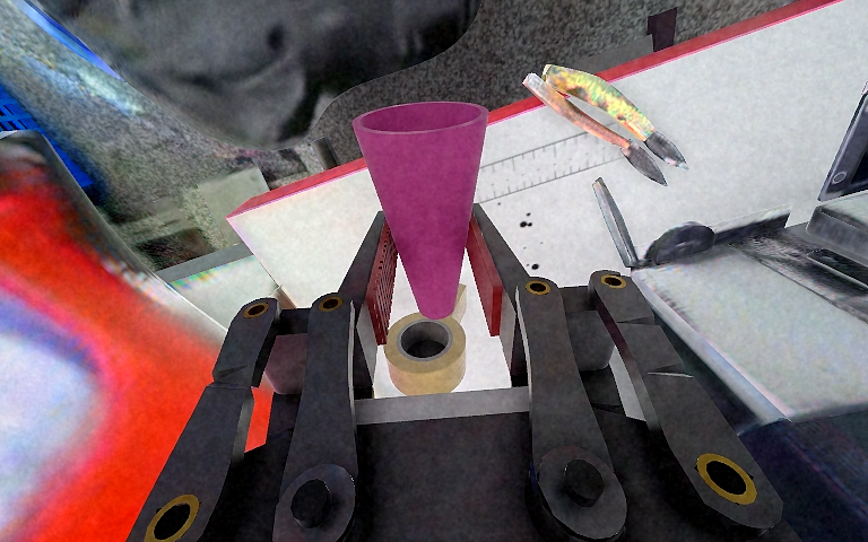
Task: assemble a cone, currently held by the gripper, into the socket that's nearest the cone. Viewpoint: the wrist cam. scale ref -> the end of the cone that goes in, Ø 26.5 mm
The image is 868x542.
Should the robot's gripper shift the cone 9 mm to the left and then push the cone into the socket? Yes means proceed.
No. Swing the cone's tail end 5 degrees away from the viewer, pivoting on its leading end. Then make that move, and push it straight in.
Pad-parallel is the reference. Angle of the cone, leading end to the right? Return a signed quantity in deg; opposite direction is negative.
0
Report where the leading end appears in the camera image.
(436, 305)
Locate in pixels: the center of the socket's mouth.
(424, 338)
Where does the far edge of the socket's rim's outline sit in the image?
(423, 321)
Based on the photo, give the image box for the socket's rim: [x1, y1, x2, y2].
[400, 321, 448, 357]
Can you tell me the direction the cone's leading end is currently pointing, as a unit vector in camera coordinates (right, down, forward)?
[0.07, 0.77, 0.63]
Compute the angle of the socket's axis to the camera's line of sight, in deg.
43 degrees
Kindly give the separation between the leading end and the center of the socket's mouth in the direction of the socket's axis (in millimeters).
27 mm
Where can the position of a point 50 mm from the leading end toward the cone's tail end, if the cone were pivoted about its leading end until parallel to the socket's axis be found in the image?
(430, 228)
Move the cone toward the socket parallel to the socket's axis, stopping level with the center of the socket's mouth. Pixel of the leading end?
(439, 337)
